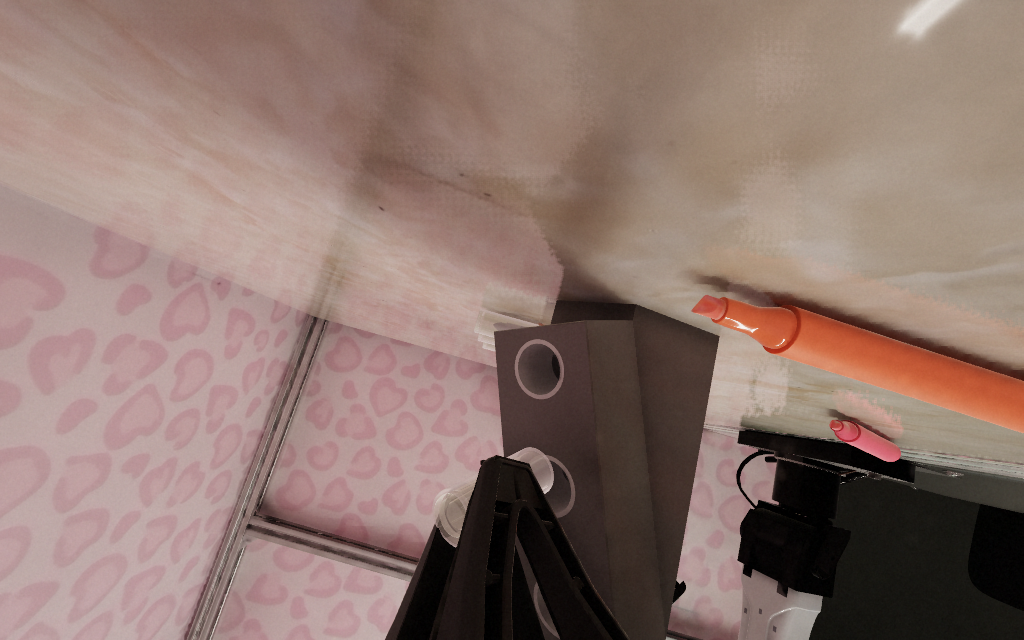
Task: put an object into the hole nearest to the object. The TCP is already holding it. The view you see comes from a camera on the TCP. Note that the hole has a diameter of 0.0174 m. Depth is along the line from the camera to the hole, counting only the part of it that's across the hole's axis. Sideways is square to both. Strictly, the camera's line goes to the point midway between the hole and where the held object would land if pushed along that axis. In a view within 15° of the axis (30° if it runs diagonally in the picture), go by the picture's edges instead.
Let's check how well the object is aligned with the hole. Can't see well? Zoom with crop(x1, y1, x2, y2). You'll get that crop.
crop(420, 370, 640, 590)
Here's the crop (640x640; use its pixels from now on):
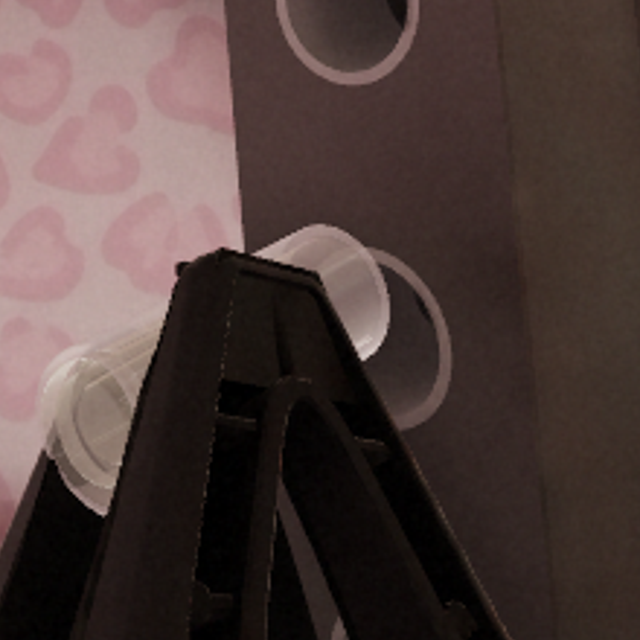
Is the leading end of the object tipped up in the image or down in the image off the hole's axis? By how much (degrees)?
2° up
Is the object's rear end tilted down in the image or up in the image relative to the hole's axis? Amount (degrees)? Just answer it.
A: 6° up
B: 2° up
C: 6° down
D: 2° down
D
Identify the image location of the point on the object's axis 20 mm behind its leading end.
(215,360)
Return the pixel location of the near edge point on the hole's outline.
(428,309)
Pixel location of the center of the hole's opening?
(373,337)
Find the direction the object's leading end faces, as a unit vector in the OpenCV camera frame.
[0.62, -0.04, 0.78]
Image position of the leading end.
(332,292)
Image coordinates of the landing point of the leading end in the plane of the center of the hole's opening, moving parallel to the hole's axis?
(362,277)
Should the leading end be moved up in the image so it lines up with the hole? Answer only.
No
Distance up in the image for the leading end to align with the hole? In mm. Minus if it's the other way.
-6
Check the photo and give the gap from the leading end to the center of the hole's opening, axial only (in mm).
6
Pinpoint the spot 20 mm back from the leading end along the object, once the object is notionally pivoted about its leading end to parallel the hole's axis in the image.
(215,351)
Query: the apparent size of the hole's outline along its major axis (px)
163
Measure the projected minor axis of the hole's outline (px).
118
